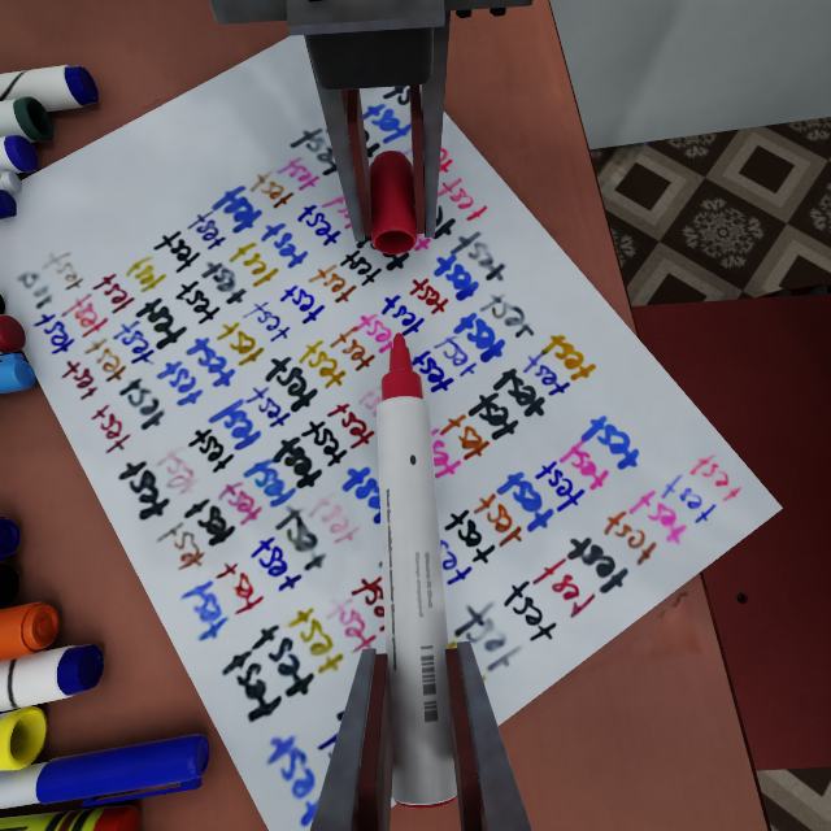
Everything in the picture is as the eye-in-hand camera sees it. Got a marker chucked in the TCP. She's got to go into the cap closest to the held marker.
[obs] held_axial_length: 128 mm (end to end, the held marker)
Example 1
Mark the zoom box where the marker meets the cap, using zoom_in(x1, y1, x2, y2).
zoom_in(240, 210, 480, 450)
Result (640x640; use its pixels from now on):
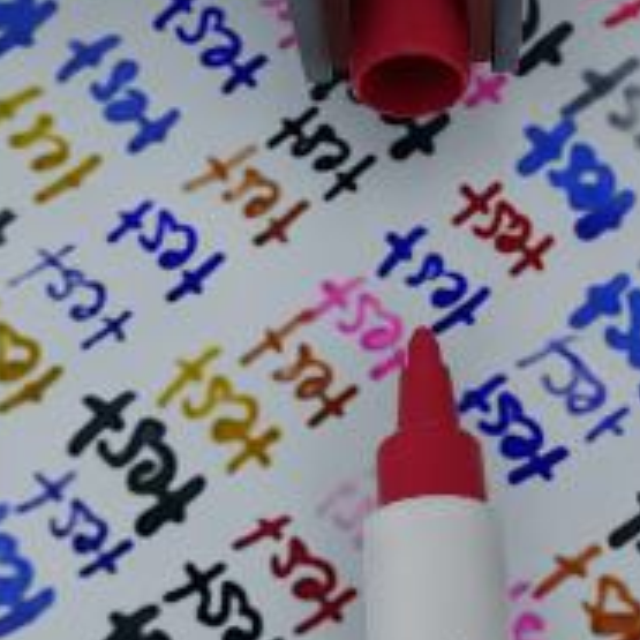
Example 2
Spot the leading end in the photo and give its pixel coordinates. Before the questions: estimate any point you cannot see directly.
(422, 325)
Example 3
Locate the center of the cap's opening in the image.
(411, 85)
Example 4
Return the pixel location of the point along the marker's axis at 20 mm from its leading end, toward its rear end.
(430, 470)
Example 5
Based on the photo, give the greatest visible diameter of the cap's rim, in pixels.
103
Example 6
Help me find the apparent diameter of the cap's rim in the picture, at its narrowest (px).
59
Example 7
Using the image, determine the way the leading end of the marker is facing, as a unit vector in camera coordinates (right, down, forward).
[-0.06, -0.93, 0.37]
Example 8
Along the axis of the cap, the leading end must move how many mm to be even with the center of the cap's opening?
37 mm
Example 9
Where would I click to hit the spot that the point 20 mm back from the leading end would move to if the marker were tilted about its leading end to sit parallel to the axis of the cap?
(429, 478)
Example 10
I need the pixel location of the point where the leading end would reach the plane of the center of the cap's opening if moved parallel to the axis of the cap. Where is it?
(410, 67)
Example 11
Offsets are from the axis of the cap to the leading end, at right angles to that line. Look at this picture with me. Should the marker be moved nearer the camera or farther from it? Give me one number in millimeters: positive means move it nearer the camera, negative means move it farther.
-4 mm
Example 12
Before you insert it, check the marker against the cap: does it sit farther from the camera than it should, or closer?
Closer
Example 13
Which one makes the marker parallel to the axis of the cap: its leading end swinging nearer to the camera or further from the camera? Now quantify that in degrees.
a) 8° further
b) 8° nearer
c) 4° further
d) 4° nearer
b
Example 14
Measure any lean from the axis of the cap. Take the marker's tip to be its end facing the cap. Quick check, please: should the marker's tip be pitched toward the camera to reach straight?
Yes
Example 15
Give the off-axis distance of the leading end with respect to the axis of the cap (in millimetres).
4
